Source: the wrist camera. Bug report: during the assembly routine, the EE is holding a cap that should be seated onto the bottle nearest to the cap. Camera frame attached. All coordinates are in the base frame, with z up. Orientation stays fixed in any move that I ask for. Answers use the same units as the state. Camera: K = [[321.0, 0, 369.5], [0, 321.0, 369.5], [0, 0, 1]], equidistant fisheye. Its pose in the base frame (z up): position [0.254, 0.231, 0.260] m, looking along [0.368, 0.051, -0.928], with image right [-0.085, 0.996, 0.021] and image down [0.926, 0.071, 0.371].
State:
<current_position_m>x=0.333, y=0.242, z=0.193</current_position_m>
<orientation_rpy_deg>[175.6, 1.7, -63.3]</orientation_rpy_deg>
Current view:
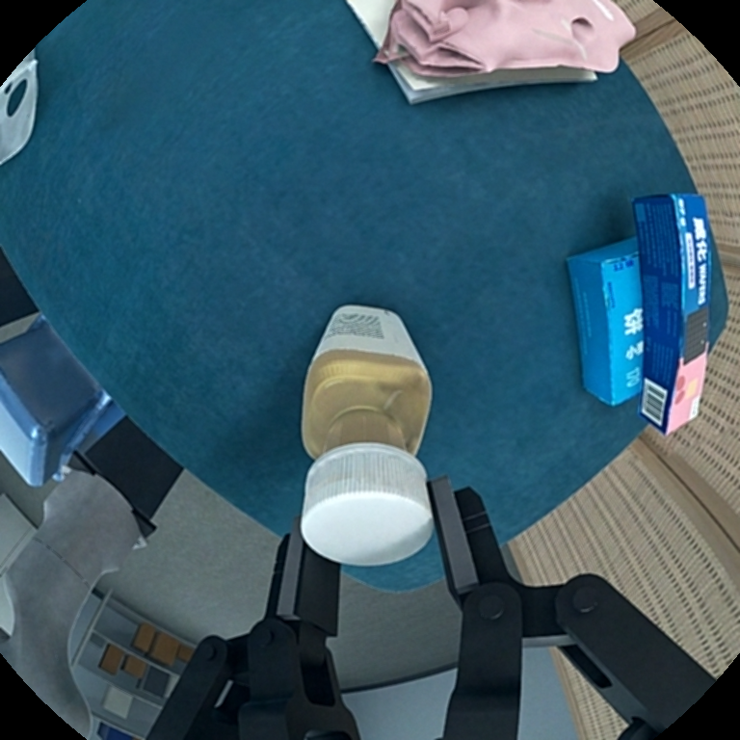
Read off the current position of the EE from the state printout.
x=0.333, y=0.242, z=0.193
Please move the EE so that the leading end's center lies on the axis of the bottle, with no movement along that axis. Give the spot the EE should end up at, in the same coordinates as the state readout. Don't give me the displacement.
x=0.339, y=0.242, z=0.193
